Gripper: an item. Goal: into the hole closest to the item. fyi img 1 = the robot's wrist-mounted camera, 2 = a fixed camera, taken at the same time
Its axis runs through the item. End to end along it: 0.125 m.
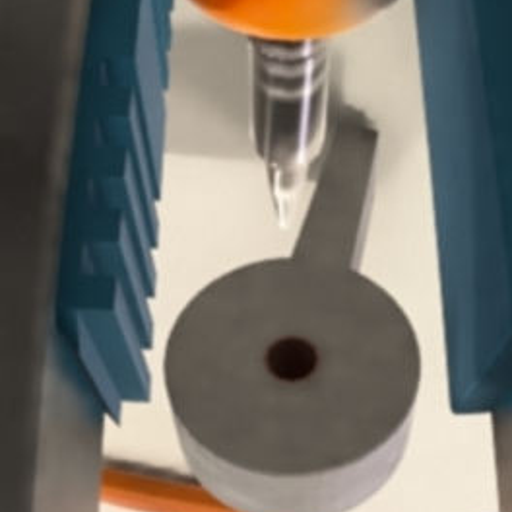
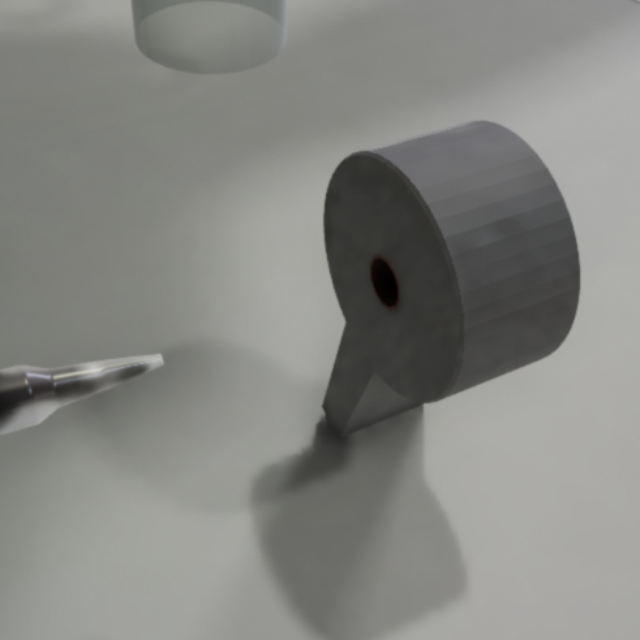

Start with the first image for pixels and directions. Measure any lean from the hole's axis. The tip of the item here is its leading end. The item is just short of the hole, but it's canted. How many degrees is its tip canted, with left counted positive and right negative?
+2°
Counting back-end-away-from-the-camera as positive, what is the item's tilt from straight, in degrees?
-4 degrees
